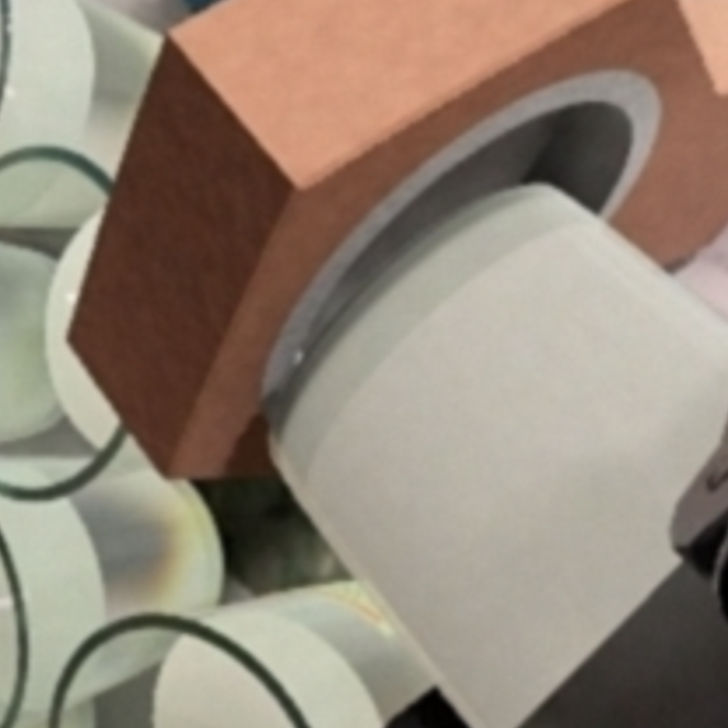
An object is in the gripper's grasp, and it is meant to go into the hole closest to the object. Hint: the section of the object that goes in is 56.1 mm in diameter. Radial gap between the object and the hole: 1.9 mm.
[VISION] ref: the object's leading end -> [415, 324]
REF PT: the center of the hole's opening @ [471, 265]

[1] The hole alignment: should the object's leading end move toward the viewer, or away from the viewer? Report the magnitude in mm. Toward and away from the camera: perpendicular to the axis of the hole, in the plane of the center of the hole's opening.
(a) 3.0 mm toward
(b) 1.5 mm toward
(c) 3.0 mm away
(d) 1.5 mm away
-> c
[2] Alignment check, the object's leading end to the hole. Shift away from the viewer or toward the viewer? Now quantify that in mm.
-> 3.0 mm away
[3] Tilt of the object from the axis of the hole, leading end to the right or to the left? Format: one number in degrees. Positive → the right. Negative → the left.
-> -2
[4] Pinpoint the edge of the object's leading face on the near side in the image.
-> [362, 275]
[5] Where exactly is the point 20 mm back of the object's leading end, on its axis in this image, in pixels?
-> [515, 430]
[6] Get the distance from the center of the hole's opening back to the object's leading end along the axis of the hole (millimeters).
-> 2.2
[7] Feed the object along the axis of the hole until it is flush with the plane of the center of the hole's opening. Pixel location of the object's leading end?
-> [405, 313]
